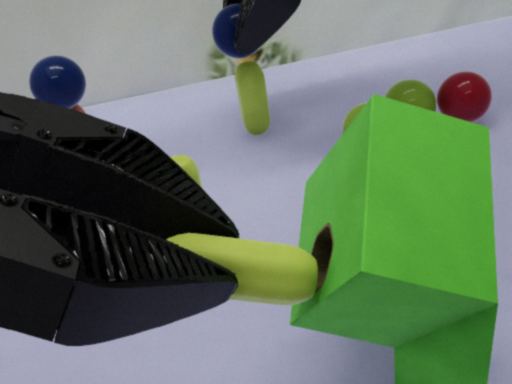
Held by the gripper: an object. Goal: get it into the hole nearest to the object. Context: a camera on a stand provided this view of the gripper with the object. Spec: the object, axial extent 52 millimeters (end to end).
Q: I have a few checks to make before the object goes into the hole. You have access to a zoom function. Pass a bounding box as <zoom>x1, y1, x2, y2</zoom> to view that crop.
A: <zoom>180, 170, 360, 350</zoom>
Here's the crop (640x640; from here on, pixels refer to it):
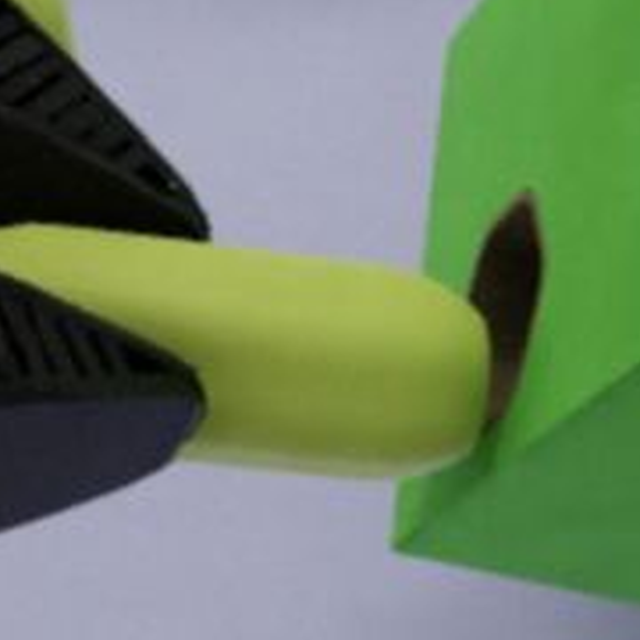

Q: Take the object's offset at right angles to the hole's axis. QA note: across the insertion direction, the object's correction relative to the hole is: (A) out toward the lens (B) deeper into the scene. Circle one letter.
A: B

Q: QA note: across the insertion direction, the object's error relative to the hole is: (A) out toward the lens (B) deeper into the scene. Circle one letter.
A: A

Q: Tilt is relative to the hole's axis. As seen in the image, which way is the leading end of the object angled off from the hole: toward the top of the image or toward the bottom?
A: top

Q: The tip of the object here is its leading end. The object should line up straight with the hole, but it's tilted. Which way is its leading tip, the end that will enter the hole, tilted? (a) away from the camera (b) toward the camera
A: b

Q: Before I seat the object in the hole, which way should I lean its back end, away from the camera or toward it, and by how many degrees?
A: Toward the camera, by 5 degrees.
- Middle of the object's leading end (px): (476, 385)
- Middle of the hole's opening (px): (497, 315)
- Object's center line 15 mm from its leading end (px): (322, 367)
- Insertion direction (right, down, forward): [0.96, 0.24, 0.17]
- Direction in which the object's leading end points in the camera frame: [0.99, 0.13, 0.10]
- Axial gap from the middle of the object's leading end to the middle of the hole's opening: 1.7 mm
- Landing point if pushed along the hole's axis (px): (492, 389)
